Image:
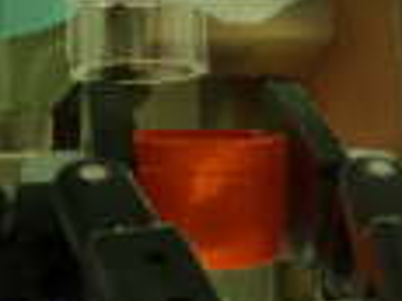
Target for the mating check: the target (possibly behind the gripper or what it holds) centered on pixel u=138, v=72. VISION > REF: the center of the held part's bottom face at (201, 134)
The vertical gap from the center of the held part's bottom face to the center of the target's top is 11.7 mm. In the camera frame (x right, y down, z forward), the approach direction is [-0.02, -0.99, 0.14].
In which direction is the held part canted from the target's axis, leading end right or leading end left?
Right
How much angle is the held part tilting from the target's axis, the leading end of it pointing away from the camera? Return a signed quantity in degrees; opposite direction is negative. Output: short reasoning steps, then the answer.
If it were straight, the held part would be seen about 84° from end-on
It's seen about 94° from end-on
Its tail end leans 94 - 84 = 10° away from the camera, so its leading end points towards the camera
=> -10
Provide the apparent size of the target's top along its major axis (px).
139
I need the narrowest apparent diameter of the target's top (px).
24
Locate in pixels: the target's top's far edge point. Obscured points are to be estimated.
(141, 83)
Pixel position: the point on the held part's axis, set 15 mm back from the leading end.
(200, 213)
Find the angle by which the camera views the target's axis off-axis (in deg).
80
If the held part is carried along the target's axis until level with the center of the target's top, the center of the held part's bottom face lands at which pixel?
(199, 72)
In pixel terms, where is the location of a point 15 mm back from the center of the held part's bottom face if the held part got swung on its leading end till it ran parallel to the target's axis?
(204, 215)
